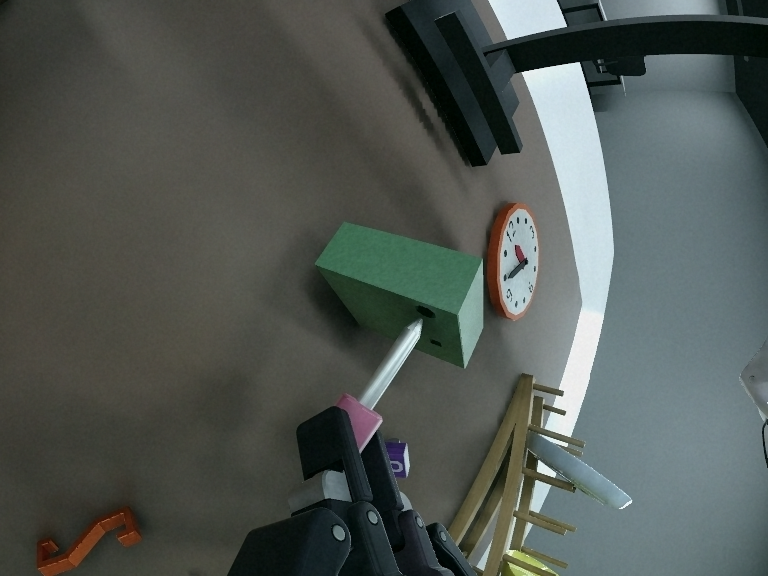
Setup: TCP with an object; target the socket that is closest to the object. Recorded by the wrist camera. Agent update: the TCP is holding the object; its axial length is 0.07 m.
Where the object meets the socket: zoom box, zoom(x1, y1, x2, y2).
zoom(380, 280, 480, 380)
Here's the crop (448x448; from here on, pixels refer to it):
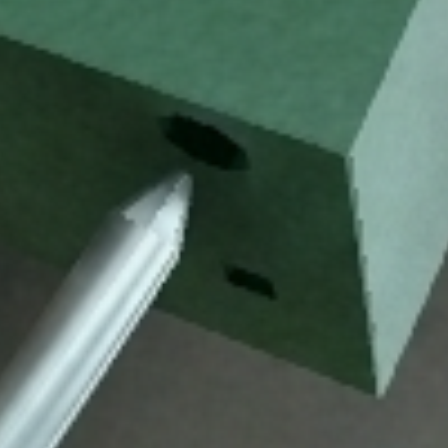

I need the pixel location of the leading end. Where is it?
(183, 173)

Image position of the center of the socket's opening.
(203, 143)

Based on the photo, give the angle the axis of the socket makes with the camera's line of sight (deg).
69

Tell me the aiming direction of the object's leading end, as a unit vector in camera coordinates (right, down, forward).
[0.55, -0.79, 0.27]

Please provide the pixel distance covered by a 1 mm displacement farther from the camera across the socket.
4.0

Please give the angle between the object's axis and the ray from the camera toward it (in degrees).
75

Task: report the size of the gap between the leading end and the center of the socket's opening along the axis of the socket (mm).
1

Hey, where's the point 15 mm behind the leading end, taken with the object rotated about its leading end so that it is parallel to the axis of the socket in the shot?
(109, 313)

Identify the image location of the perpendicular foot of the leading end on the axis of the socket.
(197, 154)

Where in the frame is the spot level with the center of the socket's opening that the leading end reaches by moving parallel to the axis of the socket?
(188, 162)

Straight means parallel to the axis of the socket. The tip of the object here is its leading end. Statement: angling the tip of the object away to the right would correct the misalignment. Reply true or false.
false

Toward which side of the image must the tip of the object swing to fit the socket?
Left

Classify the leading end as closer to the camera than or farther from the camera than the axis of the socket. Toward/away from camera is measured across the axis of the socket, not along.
farther
